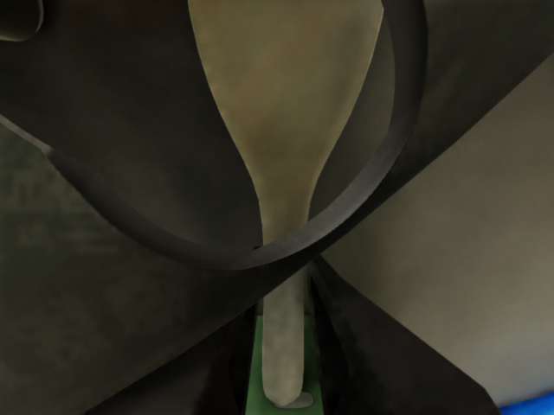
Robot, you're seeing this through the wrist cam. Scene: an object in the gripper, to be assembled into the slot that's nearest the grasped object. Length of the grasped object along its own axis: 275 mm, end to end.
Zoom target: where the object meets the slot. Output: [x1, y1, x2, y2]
[190, 265, 340, 415]
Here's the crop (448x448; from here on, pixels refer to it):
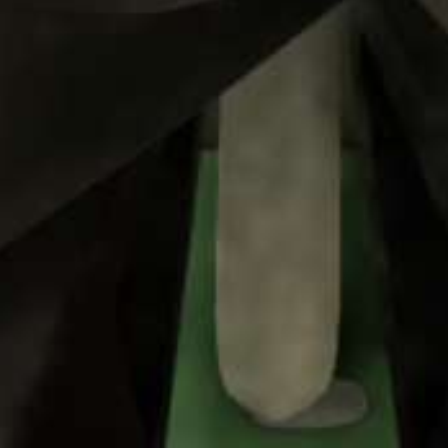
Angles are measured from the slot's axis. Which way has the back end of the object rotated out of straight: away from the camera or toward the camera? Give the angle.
Away from the camera, 6°
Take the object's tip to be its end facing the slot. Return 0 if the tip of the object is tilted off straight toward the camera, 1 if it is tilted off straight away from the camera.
0
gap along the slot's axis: 1.2 mm
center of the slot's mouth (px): [307, 402]
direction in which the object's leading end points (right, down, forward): [0.00, 0.97, 0.24]
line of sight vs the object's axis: 32°
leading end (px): [276, 398]
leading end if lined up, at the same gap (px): [308, 399]
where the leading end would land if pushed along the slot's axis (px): [276, 401]
